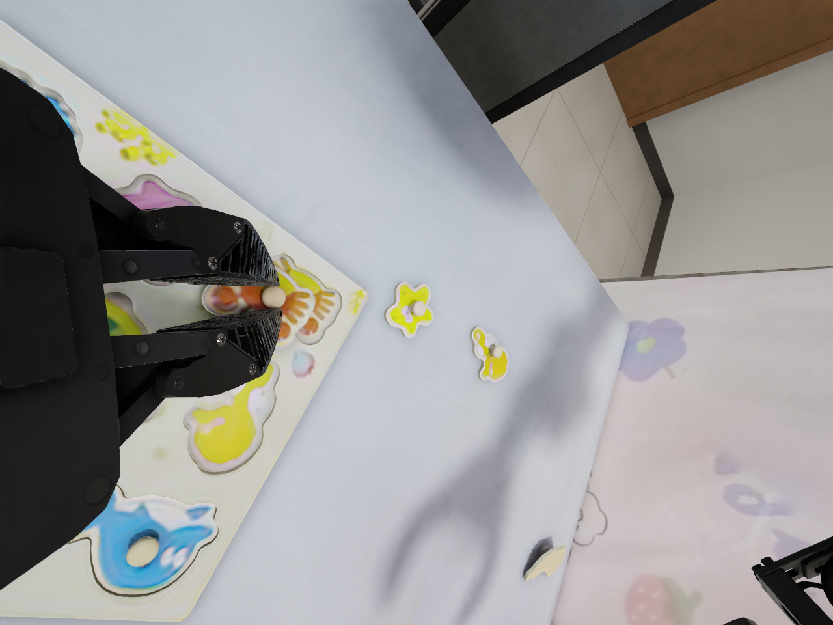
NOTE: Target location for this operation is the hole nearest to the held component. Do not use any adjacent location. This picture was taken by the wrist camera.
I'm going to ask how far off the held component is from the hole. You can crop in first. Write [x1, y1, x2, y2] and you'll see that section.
[90, 80, 470, 460]
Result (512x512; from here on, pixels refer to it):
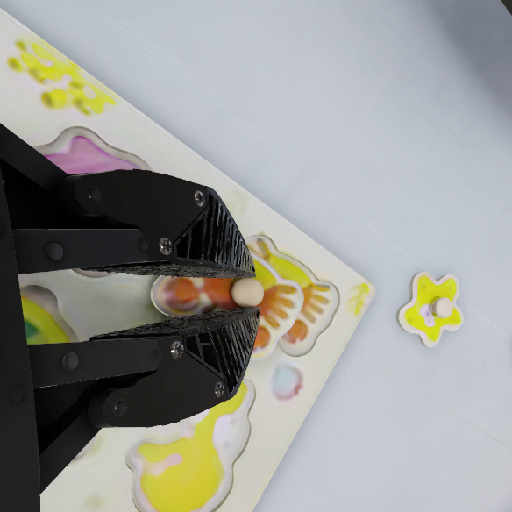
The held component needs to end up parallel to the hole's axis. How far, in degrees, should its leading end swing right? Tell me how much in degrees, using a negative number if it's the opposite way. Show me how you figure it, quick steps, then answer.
Leading end at (233, 295)
10 mm back along its center line: (241, 295)
If it were straight, that would be at (238, 295)
The difference has a component of 2.9 px right
At about 2.47 px/mm, that's 2.9 / 2.47 = 1.2 mm
Its tail end leans asin(1.2 / 10) = 7° that way, so its leading end points left
Answer: 7
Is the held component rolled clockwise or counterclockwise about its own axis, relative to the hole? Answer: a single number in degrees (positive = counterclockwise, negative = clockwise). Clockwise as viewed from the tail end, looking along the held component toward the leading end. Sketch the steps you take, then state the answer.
Across its leading end, its midline runs from (203, 337) to (260, 257)
Matched to the hole, that would run from (204, 337) to (260, 257)
So it's rolled about 0°
Answer: 0
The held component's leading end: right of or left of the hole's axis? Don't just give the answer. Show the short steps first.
Leading end at (233, 295), hole at (279, 298)
Gap along the axis ≈ 12.0 mm
Pushed straight in, it lands at (227, 295)
Its miss has a component of 52.0 px left
Scale that way ≈ 2.16 px/mm
Offset = 52.0 / 2.16 = 24.1 mm
Answer: Left
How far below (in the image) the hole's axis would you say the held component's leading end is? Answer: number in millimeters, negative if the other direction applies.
-1.0
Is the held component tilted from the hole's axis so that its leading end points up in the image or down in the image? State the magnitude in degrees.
0°
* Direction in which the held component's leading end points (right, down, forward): [-0.69, -0.02, 0.72]
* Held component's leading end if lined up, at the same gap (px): (287, 298)
